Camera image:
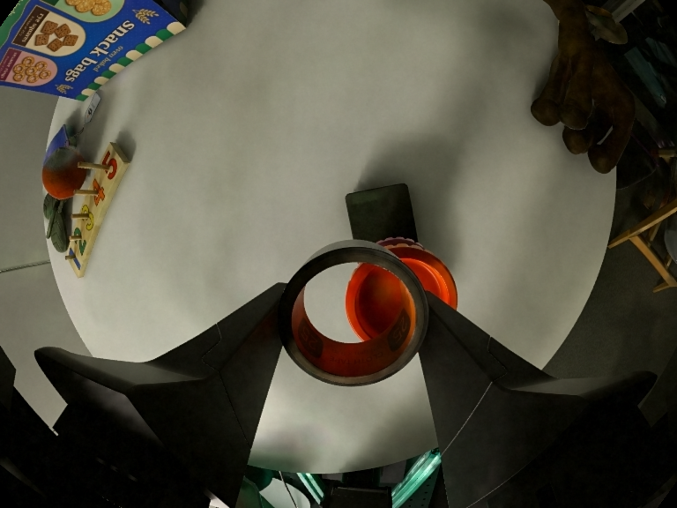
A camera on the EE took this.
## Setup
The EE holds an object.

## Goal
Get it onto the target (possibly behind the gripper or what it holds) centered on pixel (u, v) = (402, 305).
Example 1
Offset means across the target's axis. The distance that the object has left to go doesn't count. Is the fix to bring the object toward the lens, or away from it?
Away from the lens, 6.0 mm.
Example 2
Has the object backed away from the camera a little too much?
No
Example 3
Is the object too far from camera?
No
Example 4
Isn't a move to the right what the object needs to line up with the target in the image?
Yes
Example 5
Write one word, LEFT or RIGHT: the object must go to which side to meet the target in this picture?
RIGHT
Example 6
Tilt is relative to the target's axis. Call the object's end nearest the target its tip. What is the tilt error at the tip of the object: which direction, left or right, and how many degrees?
Left, 7°
